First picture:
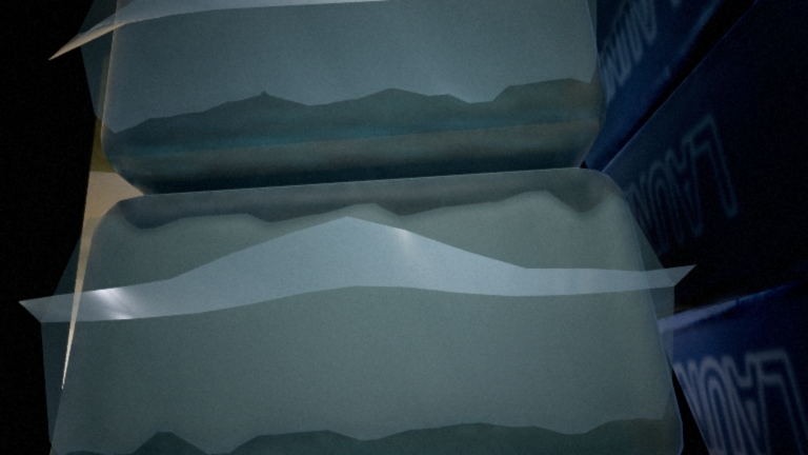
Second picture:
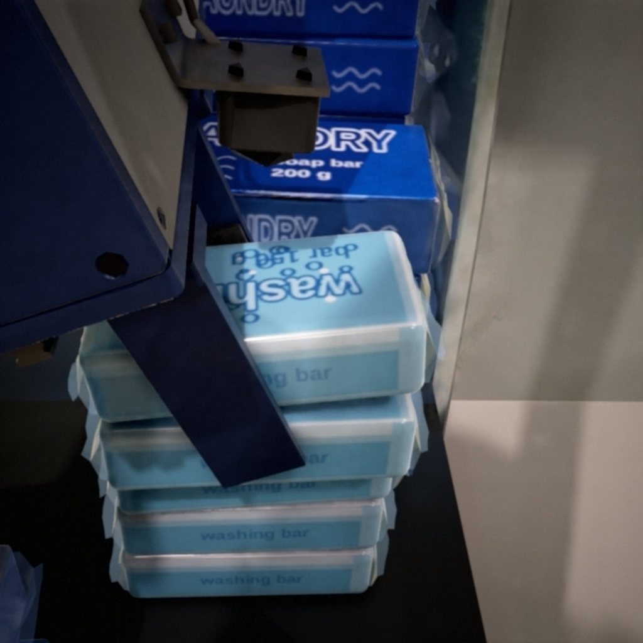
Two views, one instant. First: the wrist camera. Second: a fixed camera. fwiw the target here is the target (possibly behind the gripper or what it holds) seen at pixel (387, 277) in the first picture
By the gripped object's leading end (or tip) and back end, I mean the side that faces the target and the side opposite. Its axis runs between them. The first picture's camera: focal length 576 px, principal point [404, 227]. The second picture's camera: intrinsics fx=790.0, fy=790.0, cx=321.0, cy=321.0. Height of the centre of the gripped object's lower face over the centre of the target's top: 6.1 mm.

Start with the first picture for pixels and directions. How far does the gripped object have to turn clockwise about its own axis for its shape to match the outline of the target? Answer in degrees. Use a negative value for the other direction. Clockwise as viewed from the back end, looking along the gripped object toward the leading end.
-1

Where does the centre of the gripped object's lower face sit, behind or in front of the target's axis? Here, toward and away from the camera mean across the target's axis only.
behind

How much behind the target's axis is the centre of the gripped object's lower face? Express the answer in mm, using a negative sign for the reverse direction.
+0.7

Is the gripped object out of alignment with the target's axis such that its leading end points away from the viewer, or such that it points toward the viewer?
away

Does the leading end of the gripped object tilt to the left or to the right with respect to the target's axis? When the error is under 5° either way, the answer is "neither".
neither

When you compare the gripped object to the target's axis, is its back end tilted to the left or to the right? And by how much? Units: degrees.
left, 1°

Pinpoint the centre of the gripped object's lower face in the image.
[387, 313]

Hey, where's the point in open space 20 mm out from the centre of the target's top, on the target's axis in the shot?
[394, 398]

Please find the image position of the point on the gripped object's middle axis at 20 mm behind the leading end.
[392, 439]

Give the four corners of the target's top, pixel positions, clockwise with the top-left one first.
[100, 172], [607, 132], [497, 317], [304, 331]

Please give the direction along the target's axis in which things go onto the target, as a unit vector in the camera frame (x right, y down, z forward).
[-0.07, -0.94, 0.33]

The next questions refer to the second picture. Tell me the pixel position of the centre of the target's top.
[258, 369]

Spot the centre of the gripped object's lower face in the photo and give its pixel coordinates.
[260, 356]

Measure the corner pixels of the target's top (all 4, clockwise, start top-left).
[117, 327], [389, 320], [415, 417], [101, 429]

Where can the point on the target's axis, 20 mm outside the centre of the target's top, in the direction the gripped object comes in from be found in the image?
[258, 321]

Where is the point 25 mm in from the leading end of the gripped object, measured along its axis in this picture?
[252, 294]

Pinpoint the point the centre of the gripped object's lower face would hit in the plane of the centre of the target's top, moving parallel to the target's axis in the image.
[260, 370]

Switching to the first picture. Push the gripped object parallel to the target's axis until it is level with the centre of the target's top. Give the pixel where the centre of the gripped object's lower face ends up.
[385, 278]

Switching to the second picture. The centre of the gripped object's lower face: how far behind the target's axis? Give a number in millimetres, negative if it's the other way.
-0.4
